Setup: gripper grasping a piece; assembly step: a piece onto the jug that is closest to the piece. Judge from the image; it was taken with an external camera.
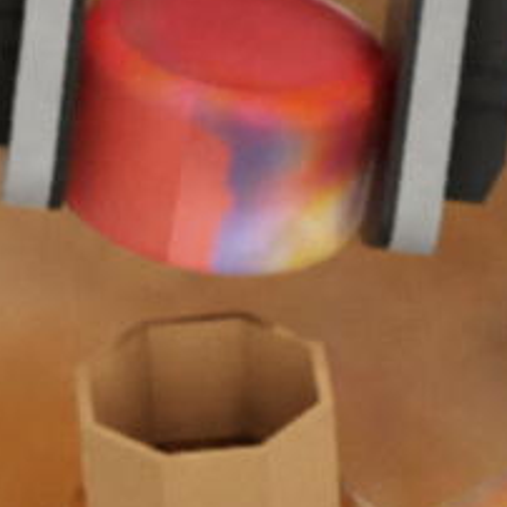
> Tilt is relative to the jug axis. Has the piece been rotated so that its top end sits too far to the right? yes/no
yes
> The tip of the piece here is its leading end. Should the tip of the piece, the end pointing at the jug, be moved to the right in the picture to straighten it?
Yes
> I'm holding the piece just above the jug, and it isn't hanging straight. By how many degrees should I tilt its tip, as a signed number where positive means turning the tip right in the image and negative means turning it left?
11°
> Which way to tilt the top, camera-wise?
Toward the camera.
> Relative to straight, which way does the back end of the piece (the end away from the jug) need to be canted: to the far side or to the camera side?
Camera side
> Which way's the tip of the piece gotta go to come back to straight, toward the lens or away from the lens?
Away
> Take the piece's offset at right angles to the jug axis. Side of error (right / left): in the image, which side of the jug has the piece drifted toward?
Right
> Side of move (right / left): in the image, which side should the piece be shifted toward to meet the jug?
Left
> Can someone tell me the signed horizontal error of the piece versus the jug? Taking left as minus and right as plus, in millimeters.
+1.9 mm
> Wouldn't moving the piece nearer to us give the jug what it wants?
Yes
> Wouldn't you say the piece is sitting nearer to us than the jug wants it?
No
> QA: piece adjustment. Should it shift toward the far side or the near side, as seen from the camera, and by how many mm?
Near side, 23.9 mm
